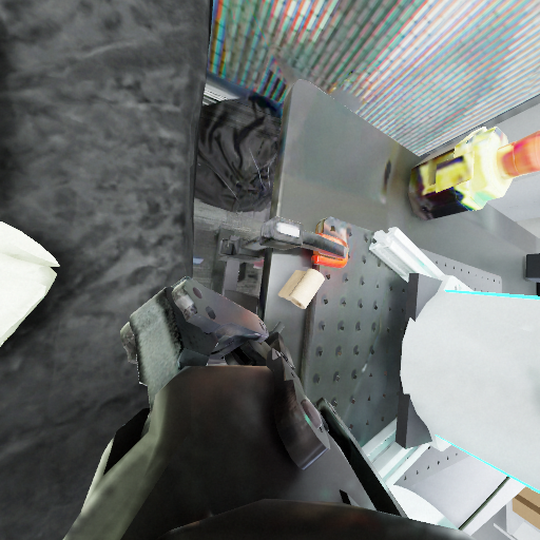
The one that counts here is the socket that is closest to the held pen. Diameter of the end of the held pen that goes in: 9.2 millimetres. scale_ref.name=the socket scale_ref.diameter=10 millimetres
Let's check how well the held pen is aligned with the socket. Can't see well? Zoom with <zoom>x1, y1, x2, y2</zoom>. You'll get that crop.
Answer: <zoom>240, 240, 350, 350</zoom>
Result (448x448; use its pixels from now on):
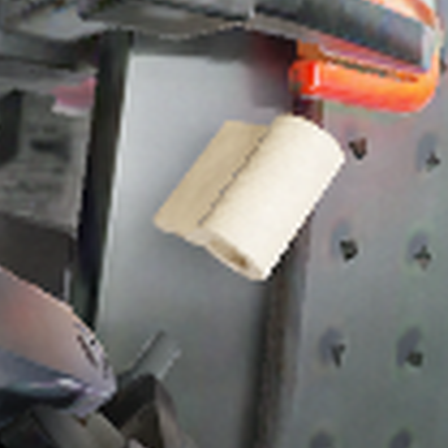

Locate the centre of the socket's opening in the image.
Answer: (228, 253)

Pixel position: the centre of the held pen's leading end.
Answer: (169, 340)

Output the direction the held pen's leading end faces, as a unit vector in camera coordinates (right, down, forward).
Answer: [0.60, -0.66, 0.45]

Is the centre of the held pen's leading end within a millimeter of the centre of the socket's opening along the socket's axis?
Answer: No

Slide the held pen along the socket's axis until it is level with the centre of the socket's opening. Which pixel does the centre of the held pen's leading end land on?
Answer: (229, 254)

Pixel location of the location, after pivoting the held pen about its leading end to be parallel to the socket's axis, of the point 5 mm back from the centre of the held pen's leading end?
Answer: (155, 360)

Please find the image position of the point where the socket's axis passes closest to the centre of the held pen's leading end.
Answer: (168, 339)

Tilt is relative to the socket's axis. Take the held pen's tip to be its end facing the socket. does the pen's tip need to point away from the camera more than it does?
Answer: no

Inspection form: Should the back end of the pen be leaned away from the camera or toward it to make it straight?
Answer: The back end should be leaned 9° away from the camera.

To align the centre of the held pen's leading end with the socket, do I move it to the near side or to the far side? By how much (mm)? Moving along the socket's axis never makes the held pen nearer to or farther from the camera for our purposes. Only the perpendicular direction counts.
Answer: Unclear from this view: probably between 8.0 mm to the near side and 8.0 mm to the far side. A closer look or another angle would help.
